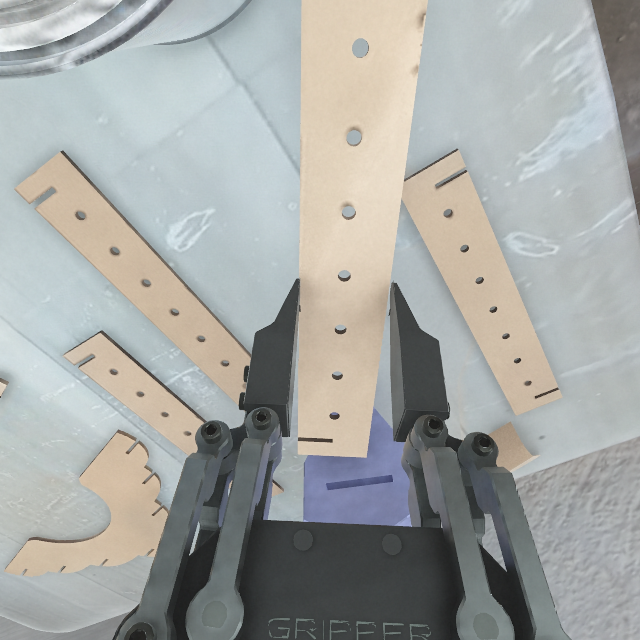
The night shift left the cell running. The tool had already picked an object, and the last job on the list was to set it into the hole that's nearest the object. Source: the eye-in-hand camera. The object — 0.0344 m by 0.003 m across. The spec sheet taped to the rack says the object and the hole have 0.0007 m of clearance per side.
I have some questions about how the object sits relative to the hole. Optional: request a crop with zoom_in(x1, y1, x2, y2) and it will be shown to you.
zoom_in(110, 180, 460, 530)
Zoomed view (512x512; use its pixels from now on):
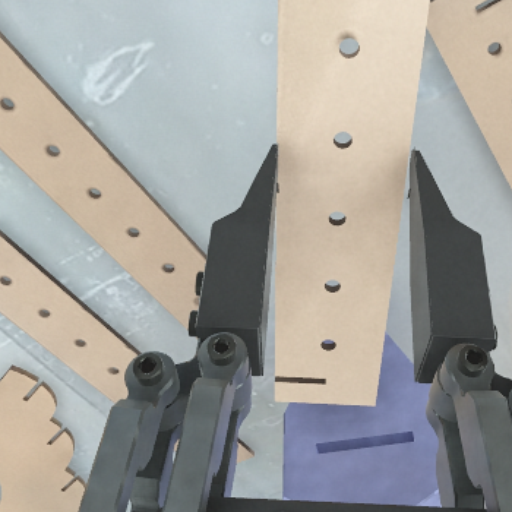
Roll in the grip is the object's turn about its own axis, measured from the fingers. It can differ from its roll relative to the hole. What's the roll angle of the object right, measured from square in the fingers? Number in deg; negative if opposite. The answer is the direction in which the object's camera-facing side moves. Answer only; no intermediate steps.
0
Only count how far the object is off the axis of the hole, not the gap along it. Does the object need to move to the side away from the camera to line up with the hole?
No
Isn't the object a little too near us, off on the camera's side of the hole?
No
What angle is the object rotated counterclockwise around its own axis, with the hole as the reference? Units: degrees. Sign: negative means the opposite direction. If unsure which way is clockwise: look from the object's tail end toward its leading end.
-3
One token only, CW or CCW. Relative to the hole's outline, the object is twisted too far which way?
CW
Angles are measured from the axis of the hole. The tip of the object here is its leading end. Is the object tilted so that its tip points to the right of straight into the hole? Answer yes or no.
no
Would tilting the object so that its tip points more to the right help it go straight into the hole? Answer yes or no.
yes
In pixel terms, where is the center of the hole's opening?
(364, 442)
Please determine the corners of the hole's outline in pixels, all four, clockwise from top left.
(315, 443), (412, 431), (414, 441), (316, 454)
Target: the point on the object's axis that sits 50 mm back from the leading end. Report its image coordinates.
(332, 288)
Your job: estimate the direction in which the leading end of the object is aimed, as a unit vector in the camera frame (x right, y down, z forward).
[-0.03, 0.84, 0.54]
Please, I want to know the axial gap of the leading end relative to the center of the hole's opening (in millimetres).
25.0 mm
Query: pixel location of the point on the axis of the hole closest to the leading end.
(355, 399)
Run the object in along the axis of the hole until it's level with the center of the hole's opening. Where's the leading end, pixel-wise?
(335, 443)
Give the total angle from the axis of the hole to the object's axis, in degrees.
12°
